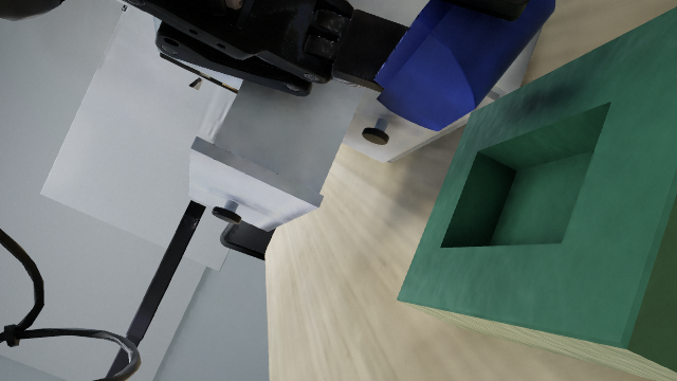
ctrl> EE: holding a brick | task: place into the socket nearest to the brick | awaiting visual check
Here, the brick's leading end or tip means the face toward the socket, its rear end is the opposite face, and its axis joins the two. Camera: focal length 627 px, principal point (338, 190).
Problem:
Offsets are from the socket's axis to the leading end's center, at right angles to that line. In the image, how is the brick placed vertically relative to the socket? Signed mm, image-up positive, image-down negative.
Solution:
+23.2 mm
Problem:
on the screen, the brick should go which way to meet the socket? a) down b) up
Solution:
a
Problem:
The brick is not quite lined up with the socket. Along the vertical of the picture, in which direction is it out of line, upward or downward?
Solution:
Upward
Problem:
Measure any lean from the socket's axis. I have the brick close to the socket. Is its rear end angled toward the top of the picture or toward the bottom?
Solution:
Top
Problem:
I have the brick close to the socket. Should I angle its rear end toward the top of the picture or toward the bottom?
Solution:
Bottom
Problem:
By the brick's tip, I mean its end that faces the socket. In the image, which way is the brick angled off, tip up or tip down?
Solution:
Tip down
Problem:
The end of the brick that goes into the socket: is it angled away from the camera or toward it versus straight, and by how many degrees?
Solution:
Toward the camera, 10°
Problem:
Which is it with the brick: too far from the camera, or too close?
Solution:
Too far from the camera, 12.4 mm.
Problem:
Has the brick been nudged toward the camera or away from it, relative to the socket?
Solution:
Away from it
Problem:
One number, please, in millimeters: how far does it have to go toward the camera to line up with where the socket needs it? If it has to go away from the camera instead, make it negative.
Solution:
+12.4 mm
